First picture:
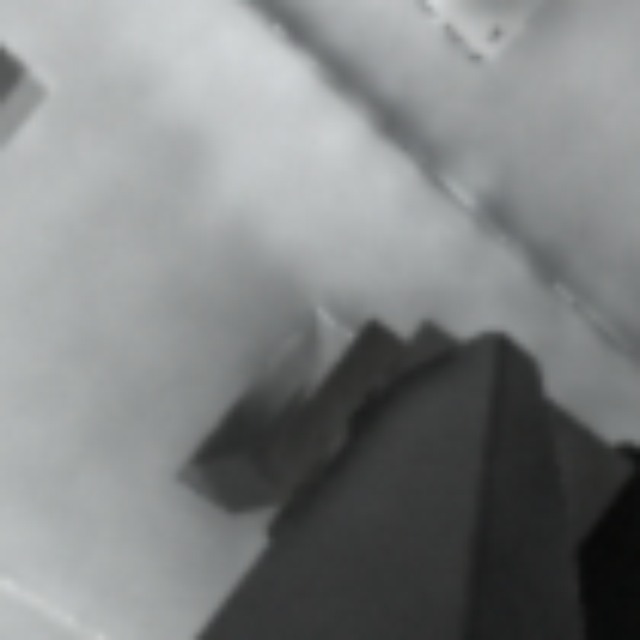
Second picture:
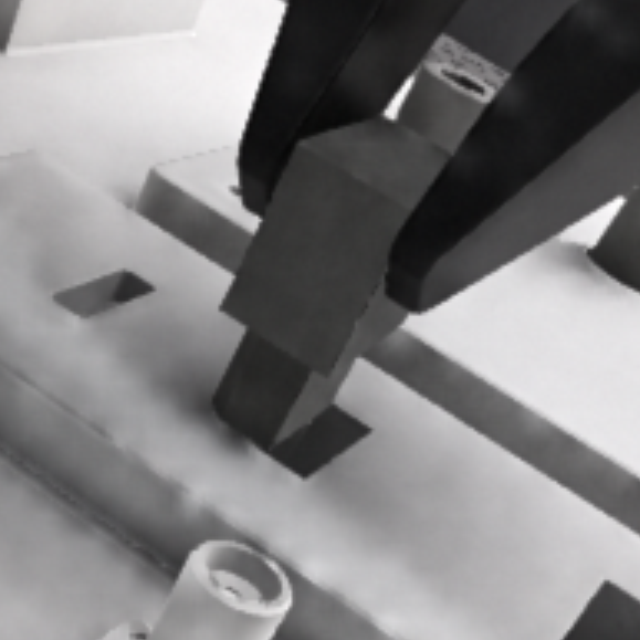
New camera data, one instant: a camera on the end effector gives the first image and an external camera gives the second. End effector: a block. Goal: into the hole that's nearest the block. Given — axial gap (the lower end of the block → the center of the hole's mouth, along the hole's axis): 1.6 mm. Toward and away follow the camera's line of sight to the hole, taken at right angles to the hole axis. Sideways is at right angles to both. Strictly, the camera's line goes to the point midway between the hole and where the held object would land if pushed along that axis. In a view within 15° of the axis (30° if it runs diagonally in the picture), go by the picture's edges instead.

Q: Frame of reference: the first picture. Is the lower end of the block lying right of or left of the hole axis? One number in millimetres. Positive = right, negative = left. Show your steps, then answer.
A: Leading end at (346, 417), hole at (286, 423)
Gap along the axis ≈ 1.6 mm
Pushed straight in, it lands at (339, 411)
Its miss has a component of 45.5 px right
Scale that way ≈ 11.58 px/mm
Offset = 45.5 / 11.58 = 3.9 mm
Answer: 3.9
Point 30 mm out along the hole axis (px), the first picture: (448, 584)
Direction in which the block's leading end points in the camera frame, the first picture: [-0.50, -0.13, 0.86]
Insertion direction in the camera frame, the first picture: [-0.49, -0.15, 0.86]
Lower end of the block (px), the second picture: (269, 405)
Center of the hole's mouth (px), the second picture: (301, 426)
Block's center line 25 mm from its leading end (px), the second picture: (391, 172)
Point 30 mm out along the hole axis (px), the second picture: (455, 148)
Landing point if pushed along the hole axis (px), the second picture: (262, 418)
